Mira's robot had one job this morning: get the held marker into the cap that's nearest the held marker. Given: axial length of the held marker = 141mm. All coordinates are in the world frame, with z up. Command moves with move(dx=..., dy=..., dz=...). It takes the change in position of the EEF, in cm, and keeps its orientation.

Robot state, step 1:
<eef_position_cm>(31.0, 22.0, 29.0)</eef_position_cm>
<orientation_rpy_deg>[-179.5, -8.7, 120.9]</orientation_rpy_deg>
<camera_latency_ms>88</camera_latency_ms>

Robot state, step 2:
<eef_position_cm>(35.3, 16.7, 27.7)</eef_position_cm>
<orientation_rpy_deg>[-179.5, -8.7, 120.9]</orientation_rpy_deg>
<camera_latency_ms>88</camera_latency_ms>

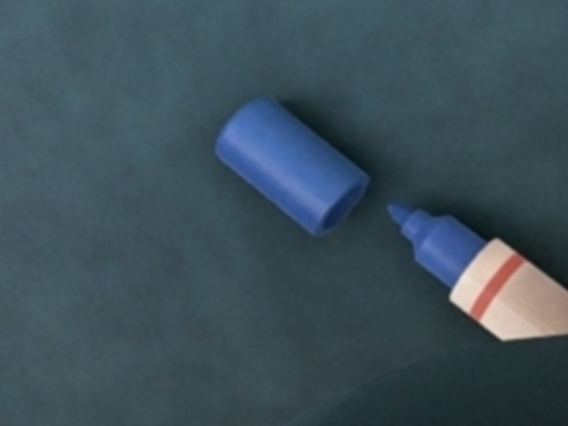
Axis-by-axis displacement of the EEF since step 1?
(4.3, -5.3, -1.3)
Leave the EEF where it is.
move(dx=0.0, dy=0.0, dz=0.0)
